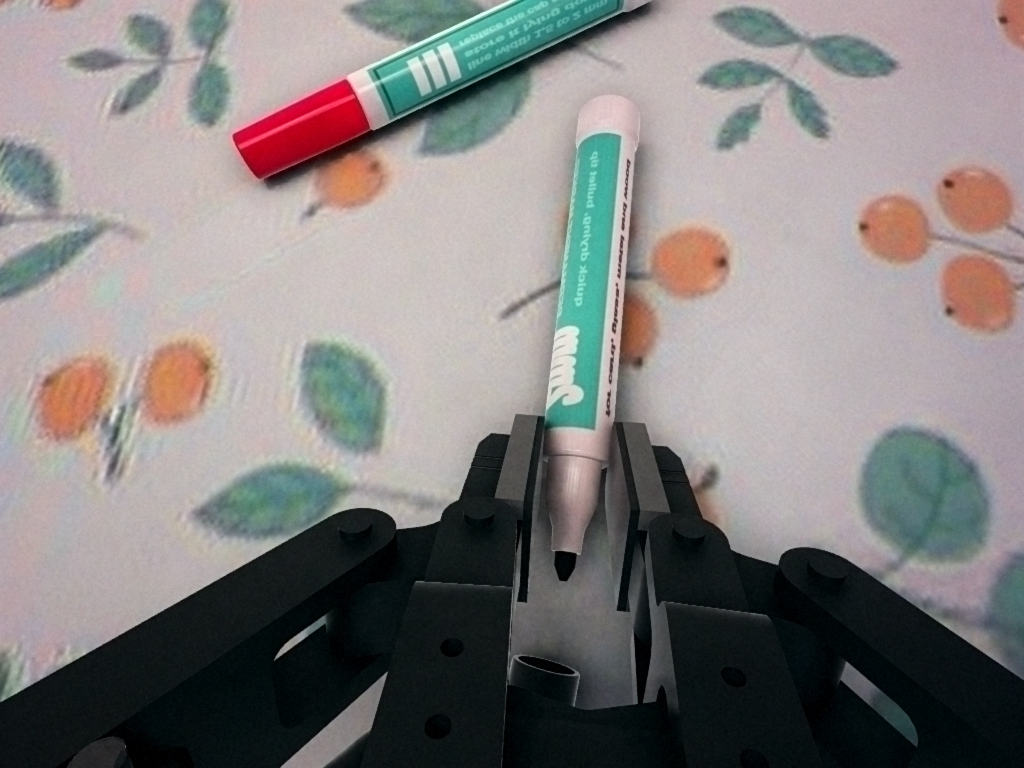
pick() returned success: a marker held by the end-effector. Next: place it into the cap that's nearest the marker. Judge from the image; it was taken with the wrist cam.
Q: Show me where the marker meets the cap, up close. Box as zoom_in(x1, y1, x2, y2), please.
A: zoom_in(430, 450, 720, 740)
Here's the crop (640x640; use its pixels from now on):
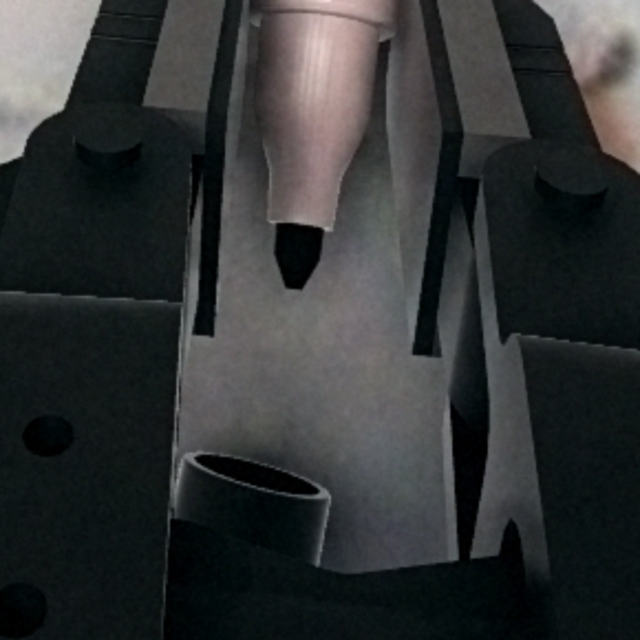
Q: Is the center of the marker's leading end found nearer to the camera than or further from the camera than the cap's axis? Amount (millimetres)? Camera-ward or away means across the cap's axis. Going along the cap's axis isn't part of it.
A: 9.0 mm nearer
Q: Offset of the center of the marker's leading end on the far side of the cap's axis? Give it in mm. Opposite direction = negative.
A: -9.0
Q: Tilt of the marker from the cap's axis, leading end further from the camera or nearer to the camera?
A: nearer
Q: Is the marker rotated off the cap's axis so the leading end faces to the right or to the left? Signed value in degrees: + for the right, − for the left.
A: 6
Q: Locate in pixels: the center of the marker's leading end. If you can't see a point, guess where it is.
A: (293, 289)
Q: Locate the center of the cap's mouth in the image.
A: (256, 474)
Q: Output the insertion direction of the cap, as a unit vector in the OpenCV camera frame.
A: [-0.23, 0.94, -0.27]
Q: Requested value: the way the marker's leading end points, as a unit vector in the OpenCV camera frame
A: [-0.13, 0.93, -0.33]
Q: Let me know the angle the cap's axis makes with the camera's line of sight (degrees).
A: 81
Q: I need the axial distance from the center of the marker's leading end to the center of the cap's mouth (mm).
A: 18.4
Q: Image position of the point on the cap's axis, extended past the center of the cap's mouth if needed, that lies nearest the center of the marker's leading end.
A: (294, 286)
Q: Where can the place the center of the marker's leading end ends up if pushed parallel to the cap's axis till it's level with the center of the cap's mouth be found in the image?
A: (253, 491)
